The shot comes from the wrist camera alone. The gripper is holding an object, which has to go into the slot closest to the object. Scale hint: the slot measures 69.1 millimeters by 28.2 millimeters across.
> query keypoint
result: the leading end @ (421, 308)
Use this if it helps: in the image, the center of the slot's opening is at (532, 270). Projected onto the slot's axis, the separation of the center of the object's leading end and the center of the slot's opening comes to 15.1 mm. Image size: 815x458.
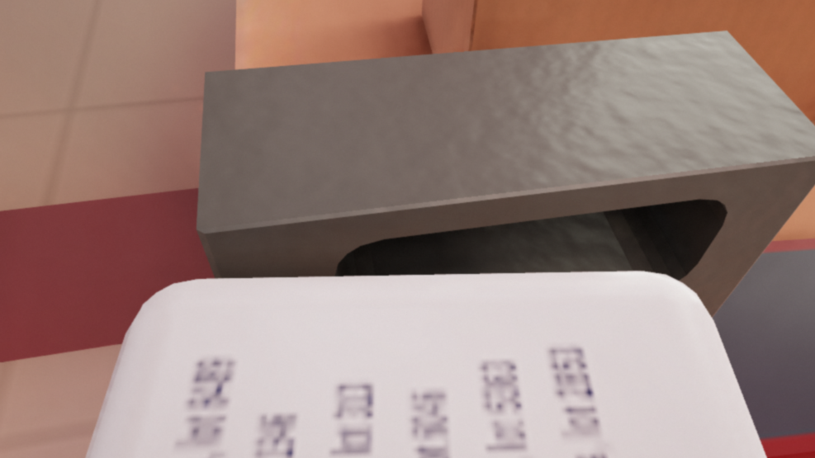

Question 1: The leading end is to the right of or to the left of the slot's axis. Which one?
Left
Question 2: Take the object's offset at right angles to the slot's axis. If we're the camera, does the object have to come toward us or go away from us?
away from us
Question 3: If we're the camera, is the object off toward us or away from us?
toward us
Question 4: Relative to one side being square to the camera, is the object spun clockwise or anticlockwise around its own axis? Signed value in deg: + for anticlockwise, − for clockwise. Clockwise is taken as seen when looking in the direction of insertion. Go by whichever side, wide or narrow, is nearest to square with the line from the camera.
-1.3
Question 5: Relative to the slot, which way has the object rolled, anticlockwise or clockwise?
Anticlockwise
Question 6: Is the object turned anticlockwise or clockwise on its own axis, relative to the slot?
Anticlockwise
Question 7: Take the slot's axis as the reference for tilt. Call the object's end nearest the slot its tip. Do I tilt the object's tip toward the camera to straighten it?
Yes.
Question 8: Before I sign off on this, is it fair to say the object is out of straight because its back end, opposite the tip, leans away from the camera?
No
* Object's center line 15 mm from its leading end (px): (424, 419)
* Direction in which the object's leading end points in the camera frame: [-0.03, -0.77, 0.64]
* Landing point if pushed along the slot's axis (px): (401, 223)
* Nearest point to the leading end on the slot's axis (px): (561, 345)
